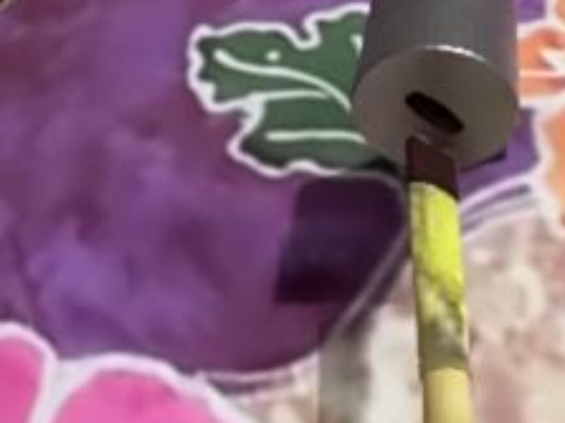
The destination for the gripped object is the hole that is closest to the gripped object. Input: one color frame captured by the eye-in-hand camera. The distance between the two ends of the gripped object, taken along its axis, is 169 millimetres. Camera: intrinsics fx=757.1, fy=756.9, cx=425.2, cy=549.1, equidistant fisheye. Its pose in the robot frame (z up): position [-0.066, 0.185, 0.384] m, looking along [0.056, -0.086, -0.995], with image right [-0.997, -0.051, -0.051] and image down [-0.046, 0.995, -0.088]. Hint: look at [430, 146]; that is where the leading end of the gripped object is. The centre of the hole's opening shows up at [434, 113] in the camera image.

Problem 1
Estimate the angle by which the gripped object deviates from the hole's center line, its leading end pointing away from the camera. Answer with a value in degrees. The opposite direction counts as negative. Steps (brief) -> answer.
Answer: Leading end at [430, 146]
30 mm back along its center line: [440, 306]
If it were straight, that would be at [417, 291]
The difference has a component of 15.9 px away from the camera
At about 4.08 px/mm, that's 15.9 / 4.08 = 3.9 mm
Its rear end leans asin(3.9 / 30) = 7° that way, so its leading end points toward the camera
Final answer: -7
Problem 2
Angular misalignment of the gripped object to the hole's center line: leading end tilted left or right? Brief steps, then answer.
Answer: Leading end at [430, 146]
30 mm back along its center line: [440, 306]
If it were straight, that would be at [417, 291]
The difference has a component of 24.1 px right
At about 7.11 px/mm, that's 24.1 / 7.11 = 3.4 mm
Its rear end leans asin(3.4 / 30) = 7° that way, so its leading end points left
Final answer: Left
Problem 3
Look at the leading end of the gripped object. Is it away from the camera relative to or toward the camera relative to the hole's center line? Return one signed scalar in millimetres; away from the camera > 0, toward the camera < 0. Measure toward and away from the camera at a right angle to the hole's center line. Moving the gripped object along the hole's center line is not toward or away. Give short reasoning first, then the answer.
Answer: Leading end at [430, 146], hole at [434, 113]
Gap along the axis ≈ 1.6 mm
Pushed straight in, it lands at [430, 140]
Its miss has a component of 26.9 px away from the camera
Scale that way ≈ 4.52 px/mm
Offset = 26.9 / 4.52 = 6.0 mm
Final answer: 6.0
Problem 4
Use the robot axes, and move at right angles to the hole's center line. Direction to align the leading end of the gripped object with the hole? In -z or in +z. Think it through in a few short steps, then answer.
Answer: Move right ≈ 0.2 mm, along [-1.00, 0.02, -0.09]
Move away from the camera ≈ -6.0 mm, along [0.10, 0.21, -0.97]
z: 0.2 × -0.09 + -6.0 × -0.97 = 5.8 mm
Final answer: +z
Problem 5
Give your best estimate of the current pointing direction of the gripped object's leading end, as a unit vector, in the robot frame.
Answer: [0.10, -0.99, -0.07]
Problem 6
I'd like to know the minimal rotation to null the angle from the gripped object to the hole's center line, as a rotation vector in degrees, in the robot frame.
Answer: [8, 1, -6]
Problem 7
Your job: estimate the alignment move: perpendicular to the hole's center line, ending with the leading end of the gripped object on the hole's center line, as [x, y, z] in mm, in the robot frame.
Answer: [-0.8, -1.2, 5.8]
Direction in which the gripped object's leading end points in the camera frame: [-0.05, -0.99, 0.16]
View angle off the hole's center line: 40°
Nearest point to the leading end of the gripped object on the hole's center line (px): [434, 119]
